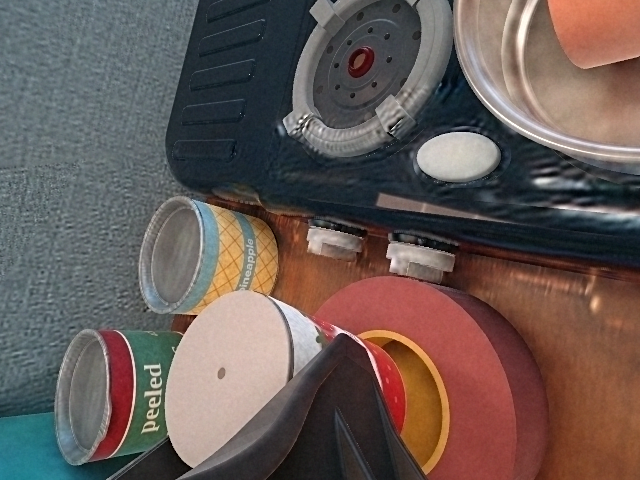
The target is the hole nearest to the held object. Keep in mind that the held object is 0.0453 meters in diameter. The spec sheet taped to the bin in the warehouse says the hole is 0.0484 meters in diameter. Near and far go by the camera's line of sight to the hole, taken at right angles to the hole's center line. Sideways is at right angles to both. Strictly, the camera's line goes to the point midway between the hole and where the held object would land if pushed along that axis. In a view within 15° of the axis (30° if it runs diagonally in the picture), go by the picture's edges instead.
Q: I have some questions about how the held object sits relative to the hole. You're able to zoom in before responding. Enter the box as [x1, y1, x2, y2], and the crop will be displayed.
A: [170, 90, 560, 480]
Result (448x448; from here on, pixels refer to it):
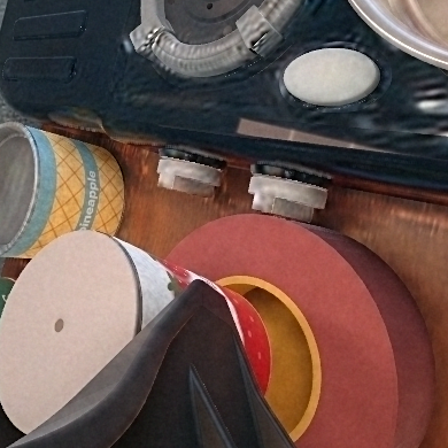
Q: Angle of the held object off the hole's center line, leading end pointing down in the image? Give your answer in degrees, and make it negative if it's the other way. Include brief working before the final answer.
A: Leading end at [206, 360]
50 mm back along its center line: [94, 333]
If it were straight, that would be at [78, 382]
The difference has a component of 44.9 px up in the image
At about 4.48 px/mm, that's 44.9 / 4.48 = 10.0 mm
Its back end leans asin(10.0 / 50) = 12° that way, so its leading end points down in the image
Answer: 12
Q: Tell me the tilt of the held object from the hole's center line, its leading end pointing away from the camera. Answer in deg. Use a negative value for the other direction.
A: 7
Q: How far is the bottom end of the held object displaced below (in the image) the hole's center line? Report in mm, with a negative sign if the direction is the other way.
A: -2.0
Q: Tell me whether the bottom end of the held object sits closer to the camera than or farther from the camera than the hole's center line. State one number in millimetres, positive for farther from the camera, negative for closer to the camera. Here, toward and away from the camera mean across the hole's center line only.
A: 5.3
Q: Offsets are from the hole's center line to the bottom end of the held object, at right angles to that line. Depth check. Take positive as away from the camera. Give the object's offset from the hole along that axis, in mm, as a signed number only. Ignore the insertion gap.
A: +5.3
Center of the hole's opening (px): [241, 361]
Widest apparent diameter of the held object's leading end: 157 px
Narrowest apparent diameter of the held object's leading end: 124 px
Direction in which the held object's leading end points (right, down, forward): [0.58, 0.40, 0.71]
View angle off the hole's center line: 34°
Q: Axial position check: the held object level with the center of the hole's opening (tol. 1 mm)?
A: No
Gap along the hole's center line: 11.0 mm
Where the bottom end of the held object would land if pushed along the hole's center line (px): [226, 357]
